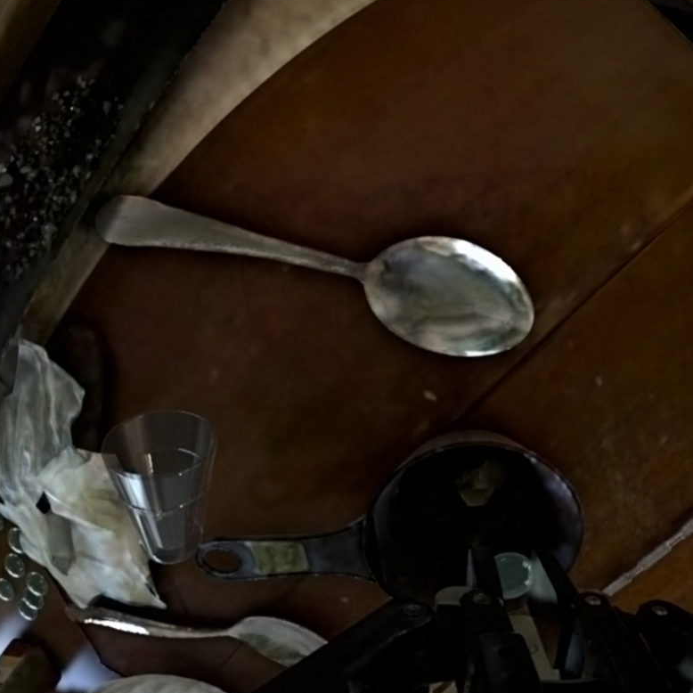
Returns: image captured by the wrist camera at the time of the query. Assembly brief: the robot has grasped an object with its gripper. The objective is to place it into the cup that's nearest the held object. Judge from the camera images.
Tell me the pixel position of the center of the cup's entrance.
(475, 543)

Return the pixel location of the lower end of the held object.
(507, 569)

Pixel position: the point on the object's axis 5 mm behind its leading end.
(508, 578)

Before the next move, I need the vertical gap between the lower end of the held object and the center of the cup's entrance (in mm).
21.6

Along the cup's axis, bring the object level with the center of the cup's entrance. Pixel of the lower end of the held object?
(501, 537)

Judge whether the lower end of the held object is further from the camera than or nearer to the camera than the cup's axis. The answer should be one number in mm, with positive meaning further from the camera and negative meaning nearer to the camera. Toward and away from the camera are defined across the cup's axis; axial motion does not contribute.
-1.3

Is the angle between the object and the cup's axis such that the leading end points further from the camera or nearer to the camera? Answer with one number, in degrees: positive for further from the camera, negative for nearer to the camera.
-4

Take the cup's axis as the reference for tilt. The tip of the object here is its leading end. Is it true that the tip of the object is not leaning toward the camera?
No

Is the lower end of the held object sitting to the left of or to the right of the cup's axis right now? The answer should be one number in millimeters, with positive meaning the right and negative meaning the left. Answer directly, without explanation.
+10.5

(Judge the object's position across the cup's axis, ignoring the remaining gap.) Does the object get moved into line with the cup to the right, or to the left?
left

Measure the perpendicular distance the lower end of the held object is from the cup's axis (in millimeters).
10.6
